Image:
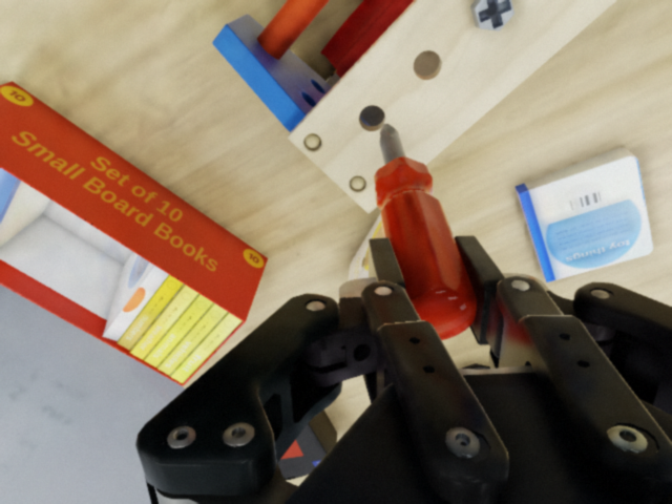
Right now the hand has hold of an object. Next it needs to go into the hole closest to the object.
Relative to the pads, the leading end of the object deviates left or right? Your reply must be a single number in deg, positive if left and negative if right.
1
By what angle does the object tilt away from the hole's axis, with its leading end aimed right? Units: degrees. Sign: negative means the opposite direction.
-6
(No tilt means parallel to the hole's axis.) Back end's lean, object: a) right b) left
a
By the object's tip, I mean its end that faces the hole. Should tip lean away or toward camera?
away
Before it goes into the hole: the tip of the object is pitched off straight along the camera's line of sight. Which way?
Toward the lens
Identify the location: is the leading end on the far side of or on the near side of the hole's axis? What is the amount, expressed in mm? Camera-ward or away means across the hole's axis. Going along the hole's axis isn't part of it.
Near side, 4.4 mm
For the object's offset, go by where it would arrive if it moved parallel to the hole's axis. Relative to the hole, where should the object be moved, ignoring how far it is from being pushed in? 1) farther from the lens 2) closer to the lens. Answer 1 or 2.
1
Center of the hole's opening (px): (372, 118)
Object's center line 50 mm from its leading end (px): (400, 178)
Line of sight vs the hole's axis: 16 degrees
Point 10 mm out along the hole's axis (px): (372, 123)
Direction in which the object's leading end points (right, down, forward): [-0.04, -0.65, 0.76]
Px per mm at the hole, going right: 1.8
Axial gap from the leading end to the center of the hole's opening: 30.0 mm
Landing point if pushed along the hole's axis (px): (385, 110)
